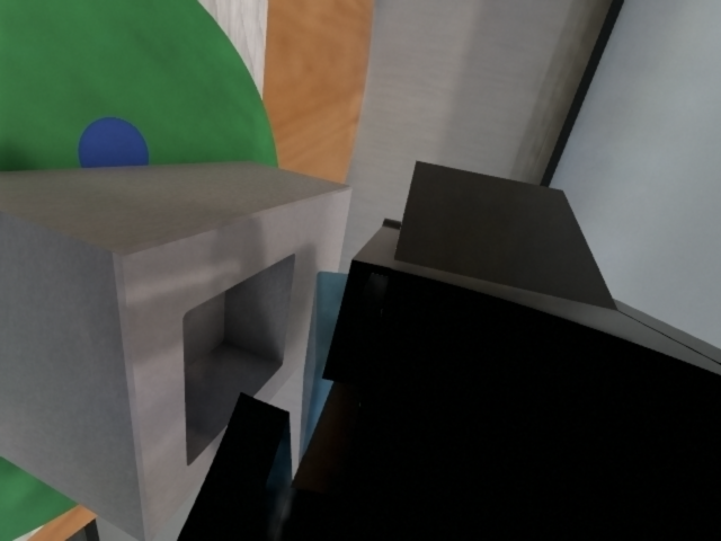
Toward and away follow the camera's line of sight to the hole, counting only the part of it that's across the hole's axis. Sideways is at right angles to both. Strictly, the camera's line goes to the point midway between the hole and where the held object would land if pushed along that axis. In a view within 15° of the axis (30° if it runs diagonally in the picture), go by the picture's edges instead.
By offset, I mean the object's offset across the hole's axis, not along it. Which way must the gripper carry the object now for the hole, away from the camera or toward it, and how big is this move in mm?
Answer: Toward the camera, 4.1 mm.

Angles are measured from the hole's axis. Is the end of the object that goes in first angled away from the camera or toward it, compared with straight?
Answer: toward

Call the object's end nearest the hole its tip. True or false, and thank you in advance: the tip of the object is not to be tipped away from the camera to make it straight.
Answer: False

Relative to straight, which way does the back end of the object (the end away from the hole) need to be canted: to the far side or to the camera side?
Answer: Camera side

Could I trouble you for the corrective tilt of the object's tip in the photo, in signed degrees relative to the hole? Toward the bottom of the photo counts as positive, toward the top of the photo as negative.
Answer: -18°
